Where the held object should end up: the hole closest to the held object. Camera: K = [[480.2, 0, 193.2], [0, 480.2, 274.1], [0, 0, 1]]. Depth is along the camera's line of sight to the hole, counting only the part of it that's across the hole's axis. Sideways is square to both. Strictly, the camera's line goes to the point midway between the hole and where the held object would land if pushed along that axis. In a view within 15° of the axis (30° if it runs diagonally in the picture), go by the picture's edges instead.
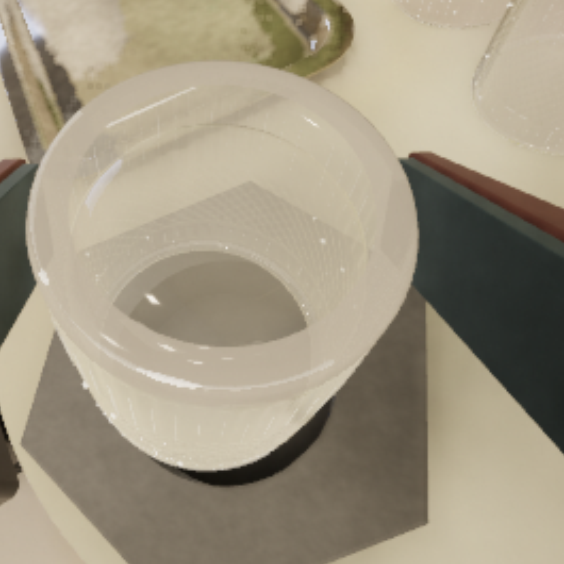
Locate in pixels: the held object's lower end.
(205, 345)

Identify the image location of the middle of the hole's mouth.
(221, 362)

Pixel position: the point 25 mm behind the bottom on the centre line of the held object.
(208, 322)

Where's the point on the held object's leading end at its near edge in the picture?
(264, 457)

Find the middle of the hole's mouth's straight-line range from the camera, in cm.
17.8 cm

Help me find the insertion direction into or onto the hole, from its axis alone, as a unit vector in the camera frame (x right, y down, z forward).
[0.18, 0.41, 0.89]

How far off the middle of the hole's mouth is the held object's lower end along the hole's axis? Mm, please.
Hard to tell from this far: about 5 to 24 mm. A closer look would settle it.

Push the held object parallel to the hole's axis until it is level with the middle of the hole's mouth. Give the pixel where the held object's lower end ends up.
(209, 353)

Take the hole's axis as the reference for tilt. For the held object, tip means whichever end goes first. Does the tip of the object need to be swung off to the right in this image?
Yes.

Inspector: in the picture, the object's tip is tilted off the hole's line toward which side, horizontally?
Left

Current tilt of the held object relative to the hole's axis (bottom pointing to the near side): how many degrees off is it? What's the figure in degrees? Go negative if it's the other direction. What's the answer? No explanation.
-6

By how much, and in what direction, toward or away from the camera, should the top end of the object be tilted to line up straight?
6° away from the camera

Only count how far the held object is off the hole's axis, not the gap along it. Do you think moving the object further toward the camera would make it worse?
No

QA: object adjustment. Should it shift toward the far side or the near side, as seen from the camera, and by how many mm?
Near side, 5.1 mm
